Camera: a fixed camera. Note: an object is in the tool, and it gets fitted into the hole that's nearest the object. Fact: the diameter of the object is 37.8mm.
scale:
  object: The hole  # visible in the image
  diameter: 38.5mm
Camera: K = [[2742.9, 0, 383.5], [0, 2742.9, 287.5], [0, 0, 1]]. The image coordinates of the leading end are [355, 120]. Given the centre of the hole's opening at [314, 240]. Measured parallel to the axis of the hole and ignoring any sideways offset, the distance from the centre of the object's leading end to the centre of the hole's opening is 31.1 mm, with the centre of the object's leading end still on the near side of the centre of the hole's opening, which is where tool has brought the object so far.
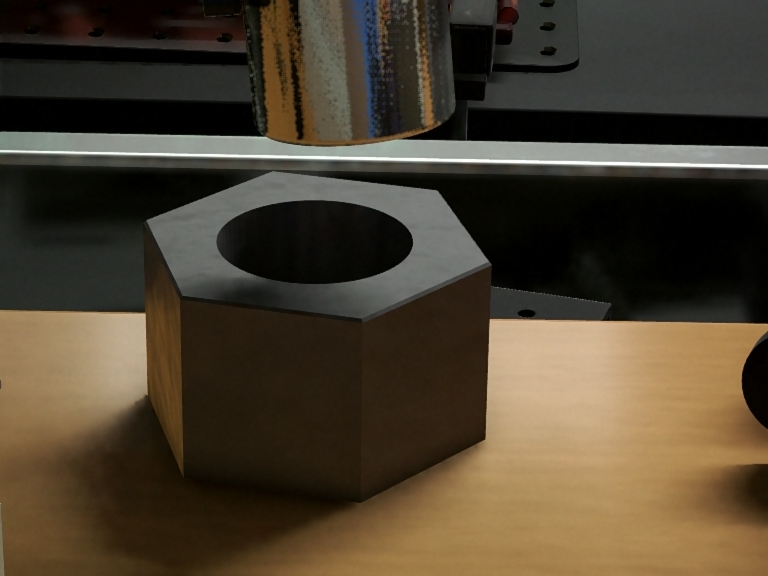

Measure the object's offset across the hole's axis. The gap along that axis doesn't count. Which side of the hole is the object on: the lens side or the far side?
the lens side
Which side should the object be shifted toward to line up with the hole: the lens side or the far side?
the far side
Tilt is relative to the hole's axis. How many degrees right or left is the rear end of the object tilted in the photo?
5° left.
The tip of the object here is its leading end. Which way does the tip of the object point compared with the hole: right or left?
Right
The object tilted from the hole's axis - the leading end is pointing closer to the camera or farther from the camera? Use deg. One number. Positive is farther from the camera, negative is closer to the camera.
-8
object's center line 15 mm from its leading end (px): [348, 42]
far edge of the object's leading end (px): [356, 94]
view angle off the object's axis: 75 degrees
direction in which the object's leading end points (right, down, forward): [0.08, 0.94, 0.32]
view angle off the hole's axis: 65 degrees
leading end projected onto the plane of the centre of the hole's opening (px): [353, 269]
